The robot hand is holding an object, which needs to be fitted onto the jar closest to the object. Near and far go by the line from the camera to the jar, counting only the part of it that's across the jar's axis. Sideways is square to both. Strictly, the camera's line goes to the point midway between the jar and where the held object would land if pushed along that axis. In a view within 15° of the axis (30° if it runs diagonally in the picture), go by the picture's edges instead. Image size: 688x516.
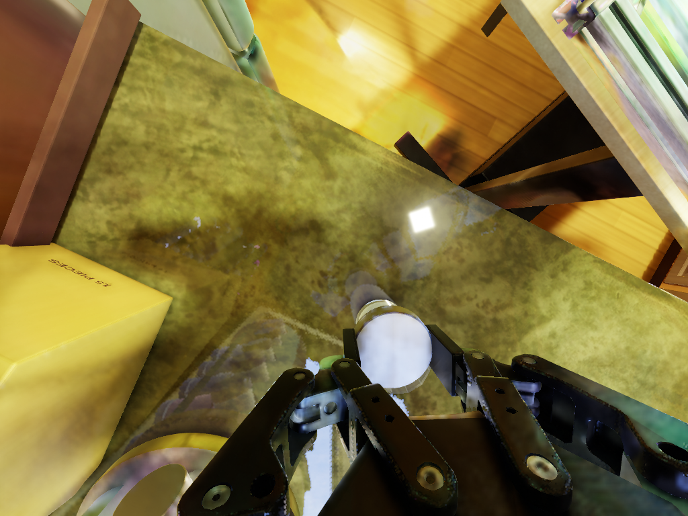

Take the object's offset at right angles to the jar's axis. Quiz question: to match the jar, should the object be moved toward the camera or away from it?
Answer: Away from it

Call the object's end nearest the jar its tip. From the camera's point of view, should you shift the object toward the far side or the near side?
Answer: The far side

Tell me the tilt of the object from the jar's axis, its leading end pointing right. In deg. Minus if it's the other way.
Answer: 0

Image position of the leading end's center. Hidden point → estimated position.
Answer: (388, 341)

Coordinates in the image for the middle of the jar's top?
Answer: (399, 364)

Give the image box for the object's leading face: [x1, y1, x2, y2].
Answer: [350, 304, 426, 377]

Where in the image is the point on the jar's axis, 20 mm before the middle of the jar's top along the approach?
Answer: (408, 382)

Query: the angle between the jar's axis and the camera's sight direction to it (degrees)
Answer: 30

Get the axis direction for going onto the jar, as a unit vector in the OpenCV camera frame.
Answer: [-0.04, -0.09, 0.99]

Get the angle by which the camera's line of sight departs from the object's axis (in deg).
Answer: 25

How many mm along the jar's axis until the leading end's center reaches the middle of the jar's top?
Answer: 2.5 mm

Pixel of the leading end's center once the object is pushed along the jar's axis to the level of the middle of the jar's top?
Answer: (387, 339)

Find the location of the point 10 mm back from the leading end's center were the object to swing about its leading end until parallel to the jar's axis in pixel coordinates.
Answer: (392, 348)

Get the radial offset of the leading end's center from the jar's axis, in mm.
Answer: 17.0
